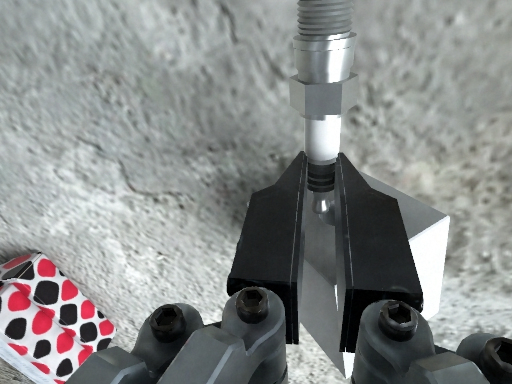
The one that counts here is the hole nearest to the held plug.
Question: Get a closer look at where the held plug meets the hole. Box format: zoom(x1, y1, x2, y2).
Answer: zoom(180, 0, 430, 250)
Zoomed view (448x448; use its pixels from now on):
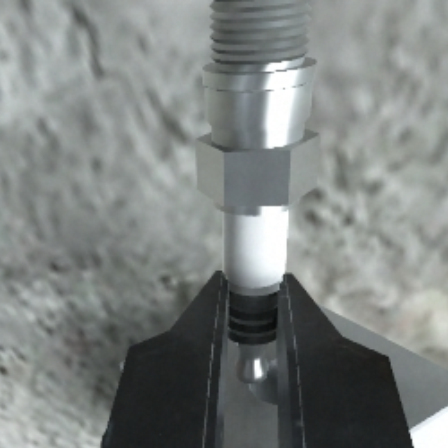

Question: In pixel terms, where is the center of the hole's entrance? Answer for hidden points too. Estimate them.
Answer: (287, 380)

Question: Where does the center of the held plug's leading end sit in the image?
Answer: (251, 375)

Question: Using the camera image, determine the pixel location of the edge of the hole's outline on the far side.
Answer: (284, 357)

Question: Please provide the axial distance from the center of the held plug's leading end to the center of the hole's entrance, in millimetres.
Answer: 4.4 mm

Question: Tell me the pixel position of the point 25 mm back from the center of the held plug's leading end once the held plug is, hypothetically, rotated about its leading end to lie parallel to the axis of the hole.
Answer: (235, 256)

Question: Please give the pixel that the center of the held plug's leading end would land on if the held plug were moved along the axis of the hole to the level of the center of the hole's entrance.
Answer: (253, 393)

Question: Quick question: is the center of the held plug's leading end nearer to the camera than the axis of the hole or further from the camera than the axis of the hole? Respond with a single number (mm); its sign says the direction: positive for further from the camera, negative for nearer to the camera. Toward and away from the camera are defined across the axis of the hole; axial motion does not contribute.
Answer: -3.0

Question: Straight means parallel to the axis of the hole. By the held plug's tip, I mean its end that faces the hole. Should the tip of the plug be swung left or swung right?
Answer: It should be swung right.

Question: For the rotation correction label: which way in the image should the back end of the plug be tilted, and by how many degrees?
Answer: Left, 7°

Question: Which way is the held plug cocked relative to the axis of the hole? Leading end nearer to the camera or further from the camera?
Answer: Nearer
